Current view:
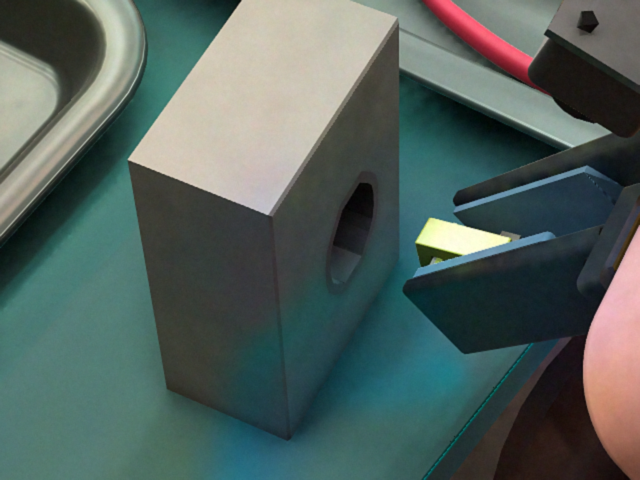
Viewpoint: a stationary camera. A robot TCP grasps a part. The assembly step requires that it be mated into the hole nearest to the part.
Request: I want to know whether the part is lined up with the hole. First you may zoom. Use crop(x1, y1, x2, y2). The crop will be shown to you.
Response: crop(250, 160, 450, 360)
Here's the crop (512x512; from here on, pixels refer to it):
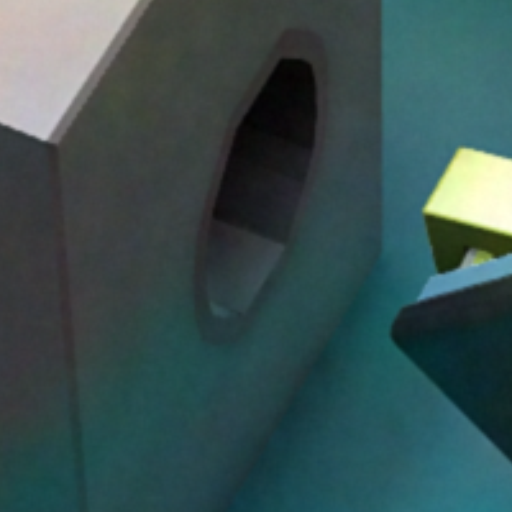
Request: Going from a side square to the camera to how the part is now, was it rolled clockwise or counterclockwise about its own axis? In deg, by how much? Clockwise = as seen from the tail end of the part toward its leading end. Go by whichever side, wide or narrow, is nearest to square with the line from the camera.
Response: Clockwise, 35°
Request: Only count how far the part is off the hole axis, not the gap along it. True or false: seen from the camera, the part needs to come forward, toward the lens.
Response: False
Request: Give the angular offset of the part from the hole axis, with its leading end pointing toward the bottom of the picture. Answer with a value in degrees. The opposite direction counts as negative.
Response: 6
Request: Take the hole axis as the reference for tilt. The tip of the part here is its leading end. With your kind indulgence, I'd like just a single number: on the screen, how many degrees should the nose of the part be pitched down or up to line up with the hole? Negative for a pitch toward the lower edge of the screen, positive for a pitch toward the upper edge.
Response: +6°
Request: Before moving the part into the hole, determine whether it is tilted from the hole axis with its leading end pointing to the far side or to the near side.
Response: Far side
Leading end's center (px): (460,269)
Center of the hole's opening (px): (262,189)
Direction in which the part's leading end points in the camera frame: [-0.87, -0.23, 0.43]
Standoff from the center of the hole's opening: 22 mm
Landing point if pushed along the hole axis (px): (239,182)
